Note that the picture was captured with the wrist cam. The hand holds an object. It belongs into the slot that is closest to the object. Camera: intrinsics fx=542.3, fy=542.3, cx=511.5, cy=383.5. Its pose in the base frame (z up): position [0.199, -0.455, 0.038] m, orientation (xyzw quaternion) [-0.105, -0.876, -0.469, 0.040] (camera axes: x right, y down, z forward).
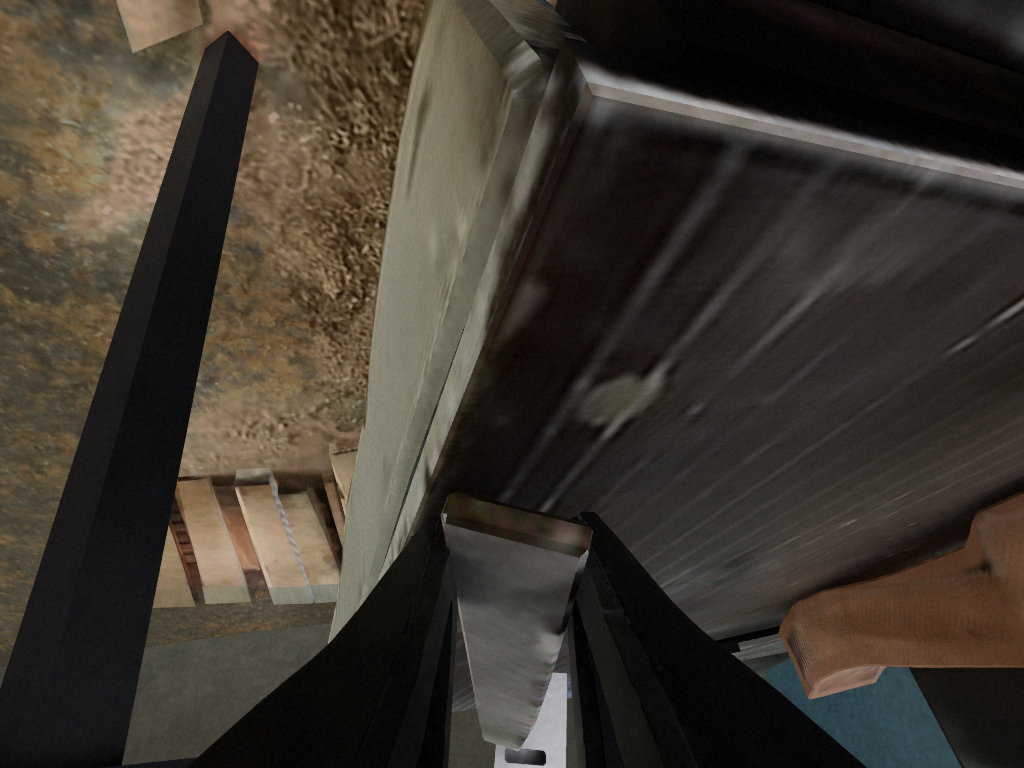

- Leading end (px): [501, 740]
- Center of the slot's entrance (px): [525, 756]
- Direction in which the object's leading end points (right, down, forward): [-0.02, 0.62, 0.78]
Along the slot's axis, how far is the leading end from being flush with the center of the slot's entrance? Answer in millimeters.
Can't tell exactly when looking along the axis: about 0 to 27 mm. A look from the side would help.
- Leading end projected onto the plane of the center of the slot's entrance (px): [501, 740]
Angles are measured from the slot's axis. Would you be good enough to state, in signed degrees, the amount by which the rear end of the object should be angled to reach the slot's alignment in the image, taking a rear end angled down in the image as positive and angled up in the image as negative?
+4°
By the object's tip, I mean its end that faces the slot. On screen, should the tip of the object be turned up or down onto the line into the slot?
up
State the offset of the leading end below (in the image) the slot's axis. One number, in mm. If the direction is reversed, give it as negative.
-7.0
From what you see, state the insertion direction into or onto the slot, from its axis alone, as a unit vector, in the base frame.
[0.15, 0.99, 0.00]
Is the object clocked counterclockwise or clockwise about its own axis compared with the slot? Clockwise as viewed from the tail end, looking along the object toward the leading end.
Clockwise
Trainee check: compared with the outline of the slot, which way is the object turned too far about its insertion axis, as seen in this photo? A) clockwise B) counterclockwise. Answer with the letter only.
A
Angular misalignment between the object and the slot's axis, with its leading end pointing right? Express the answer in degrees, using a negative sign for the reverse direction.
-1
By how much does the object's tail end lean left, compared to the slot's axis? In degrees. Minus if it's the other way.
-1
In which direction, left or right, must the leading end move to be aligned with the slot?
Right
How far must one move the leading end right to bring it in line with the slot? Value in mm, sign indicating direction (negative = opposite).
+12.6
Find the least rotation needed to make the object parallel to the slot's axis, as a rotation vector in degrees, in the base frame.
[-4, 1, 2]
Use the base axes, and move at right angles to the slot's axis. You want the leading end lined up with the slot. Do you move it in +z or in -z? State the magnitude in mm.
+z, 9.1 mm
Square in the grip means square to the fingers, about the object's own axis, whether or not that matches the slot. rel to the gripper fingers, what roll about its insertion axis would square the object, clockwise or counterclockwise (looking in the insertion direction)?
counterclockwise
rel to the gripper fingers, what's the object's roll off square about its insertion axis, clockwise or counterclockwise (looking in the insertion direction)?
clockwise
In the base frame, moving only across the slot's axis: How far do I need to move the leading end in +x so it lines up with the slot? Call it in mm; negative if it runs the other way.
-11.2
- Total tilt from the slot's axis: 4 degrees
